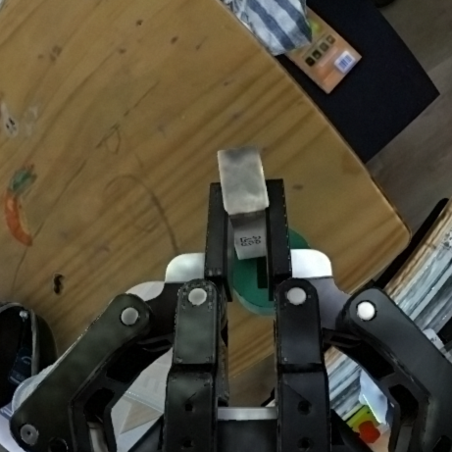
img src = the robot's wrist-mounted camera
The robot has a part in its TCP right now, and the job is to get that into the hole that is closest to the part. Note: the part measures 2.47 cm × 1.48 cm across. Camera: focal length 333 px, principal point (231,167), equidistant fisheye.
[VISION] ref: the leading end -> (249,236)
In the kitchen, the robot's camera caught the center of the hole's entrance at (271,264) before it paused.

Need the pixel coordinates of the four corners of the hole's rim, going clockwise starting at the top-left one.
(255,242), (284,241), (287,287), (257,288)
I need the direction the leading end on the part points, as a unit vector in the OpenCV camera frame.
[0.08, 0.45, 0.89]
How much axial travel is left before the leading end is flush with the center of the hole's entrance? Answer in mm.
Can't tell exactly when looking along the axis: roughly 0 to 17 mm. A side view would help.
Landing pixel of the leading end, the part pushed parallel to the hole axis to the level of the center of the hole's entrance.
(249,237)
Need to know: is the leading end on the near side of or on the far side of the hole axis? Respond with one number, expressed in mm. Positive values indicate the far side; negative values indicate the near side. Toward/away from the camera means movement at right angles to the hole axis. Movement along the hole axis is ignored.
+15.5
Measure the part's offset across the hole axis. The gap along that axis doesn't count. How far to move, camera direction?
15.5 mm toward the camera.
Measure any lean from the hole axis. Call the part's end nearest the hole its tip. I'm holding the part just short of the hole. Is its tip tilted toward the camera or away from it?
Away from the camera.
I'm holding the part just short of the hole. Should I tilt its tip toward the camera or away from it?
Toward the camera.
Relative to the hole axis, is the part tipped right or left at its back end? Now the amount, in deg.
0.1° left
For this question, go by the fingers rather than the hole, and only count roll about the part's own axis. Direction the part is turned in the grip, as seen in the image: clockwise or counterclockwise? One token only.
counterclockwise
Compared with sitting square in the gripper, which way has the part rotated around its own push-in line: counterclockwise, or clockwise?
It has rotated counterclockwise, by 7.1 degrees.
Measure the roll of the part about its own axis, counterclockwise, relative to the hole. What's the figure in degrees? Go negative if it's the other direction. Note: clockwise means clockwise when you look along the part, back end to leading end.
+6.5
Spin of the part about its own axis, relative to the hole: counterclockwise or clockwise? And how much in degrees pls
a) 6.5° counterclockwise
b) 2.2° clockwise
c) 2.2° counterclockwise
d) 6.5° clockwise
a
